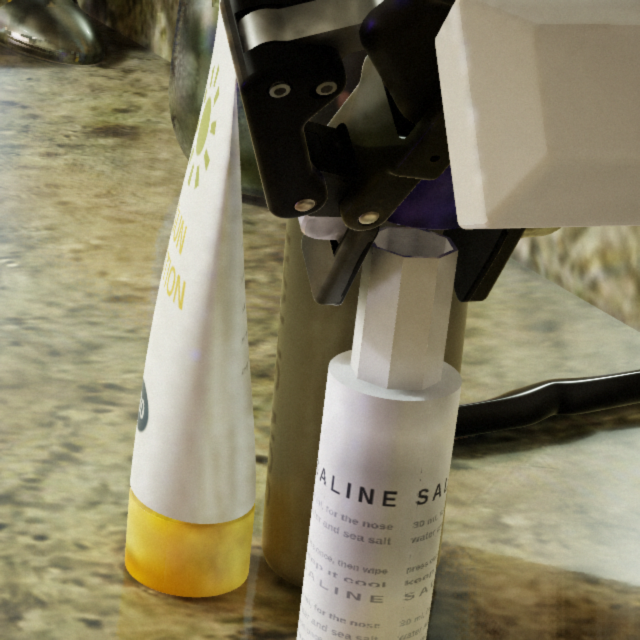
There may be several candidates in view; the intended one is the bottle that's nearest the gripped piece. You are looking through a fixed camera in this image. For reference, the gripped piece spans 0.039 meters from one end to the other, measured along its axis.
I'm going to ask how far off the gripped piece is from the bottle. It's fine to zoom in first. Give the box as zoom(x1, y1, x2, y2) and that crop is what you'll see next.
zoom(310, 100, 530, 320)
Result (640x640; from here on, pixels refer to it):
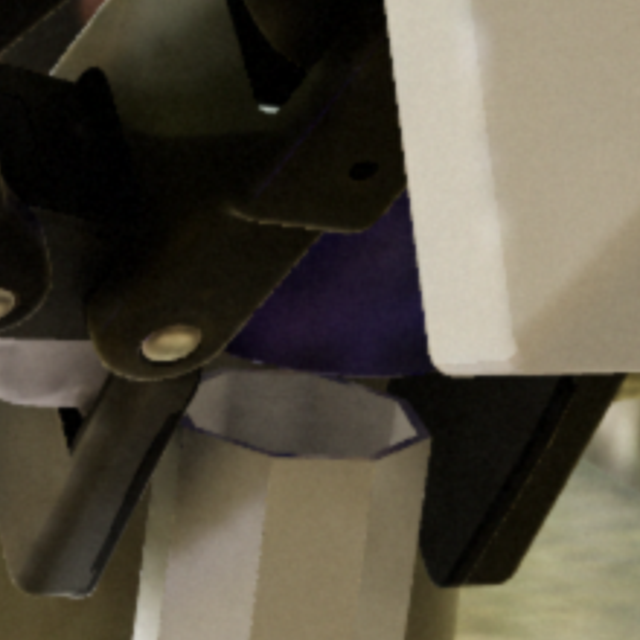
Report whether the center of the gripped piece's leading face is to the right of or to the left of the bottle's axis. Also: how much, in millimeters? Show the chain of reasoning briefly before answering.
Lower end at [303, 295], bottle at [297, 413]
Gap along the axis ≈ 10.2 mm
Pushed straight on, it lands at [289, 405]
Its miss has a component of 8.8 px left
Scale that way ≈ 11.47 px/mm
Offset = 8.8 / 11.47 = 0.8 mm
=> Left, 0.8 mm
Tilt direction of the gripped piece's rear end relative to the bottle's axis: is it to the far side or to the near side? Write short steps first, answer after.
Lower end at [303, 295]
10 mm back along its center line: [322, 189]
If it were straight, that would be at [316, 186]
The difference has a component of 2.2 px to the near side
At about 3.54 px/mm, that's 2.2 / 3.54 = 0.6 mm
Its rear end leans asin(0.6 / 10) = 3° that way, so its lower end points to the far side
=> Near side
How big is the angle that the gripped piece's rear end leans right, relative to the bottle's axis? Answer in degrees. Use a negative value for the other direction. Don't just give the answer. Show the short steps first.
Lower end at [303, 295]
10 mm back along its center line: [322, 189]
If it were straight, that would be at [316, 186]
The difference has a component of 5.5 px right
At about 11.6 px/mm, that's 5.5 / 11.6 = 0.5 mm
Its rear end leans asin(0.5 / 10) = 3° that way, so its lower end points left
=> 3
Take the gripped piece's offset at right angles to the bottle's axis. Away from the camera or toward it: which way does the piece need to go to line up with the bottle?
toward
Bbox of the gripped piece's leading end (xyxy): [103, 214, 502, 379]
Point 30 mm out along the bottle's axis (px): [338, 85]
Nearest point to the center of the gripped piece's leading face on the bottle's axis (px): [311, 303]
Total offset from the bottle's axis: 2.0 mm
